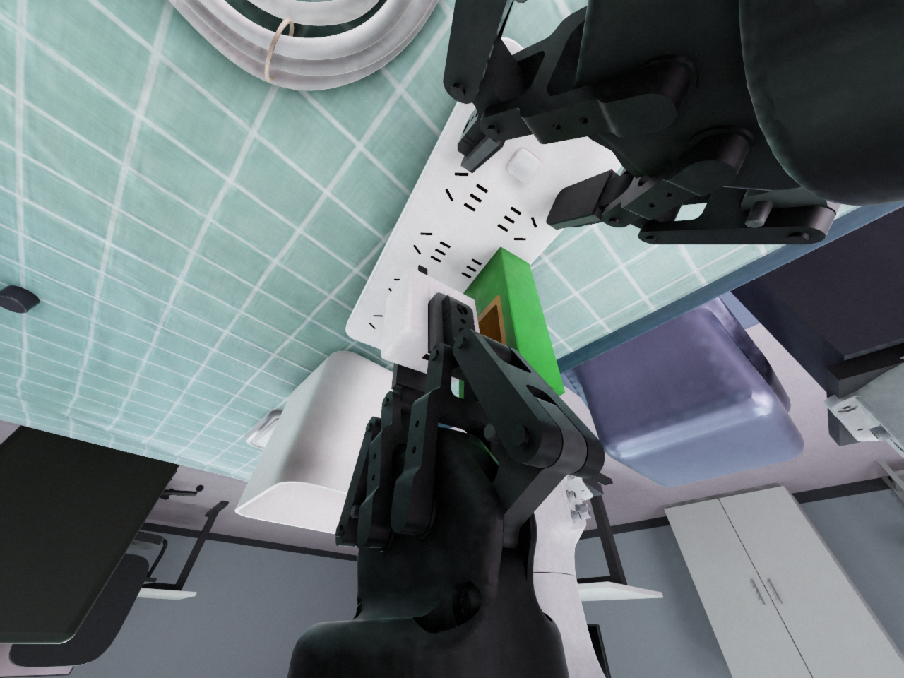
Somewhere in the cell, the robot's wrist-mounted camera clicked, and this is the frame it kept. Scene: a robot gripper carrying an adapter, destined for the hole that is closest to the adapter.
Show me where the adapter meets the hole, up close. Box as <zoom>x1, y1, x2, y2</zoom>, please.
<zoom>380, 270, 540, 430</zoom>
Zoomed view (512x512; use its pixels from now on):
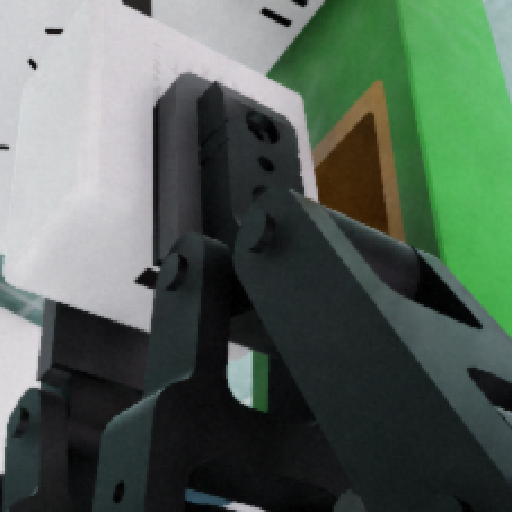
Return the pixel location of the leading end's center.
(274, 225)
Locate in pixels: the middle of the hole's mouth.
(333, 251)
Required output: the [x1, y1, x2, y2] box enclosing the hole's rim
[284, 106, 400, 410]
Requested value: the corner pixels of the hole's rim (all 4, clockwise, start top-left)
(372, 106), (400, 318), (290, 410), (284, 202)
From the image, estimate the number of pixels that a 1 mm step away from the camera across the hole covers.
2.7
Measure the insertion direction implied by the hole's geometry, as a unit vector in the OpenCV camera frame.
[0.86, 0.37, 0.37]
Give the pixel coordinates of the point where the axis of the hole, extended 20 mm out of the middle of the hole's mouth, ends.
(234, 208)
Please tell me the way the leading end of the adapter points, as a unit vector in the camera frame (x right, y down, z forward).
[0.81, 0.34, 0.47]
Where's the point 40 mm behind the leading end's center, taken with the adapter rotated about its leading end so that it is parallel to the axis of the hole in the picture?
(80, 141)
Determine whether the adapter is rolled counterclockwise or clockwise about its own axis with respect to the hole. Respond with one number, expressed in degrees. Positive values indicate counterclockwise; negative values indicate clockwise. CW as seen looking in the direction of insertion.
0
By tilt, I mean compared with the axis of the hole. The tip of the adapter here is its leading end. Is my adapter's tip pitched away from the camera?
Yes.
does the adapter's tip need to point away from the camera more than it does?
no
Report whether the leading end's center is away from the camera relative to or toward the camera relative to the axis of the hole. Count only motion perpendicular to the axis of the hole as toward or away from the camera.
away
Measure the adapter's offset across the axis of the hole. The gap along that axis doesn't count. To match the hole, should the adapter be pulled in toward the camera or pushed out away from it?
Pulled in
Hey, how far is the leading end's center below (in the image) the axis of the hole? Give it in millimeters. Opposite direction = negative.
0
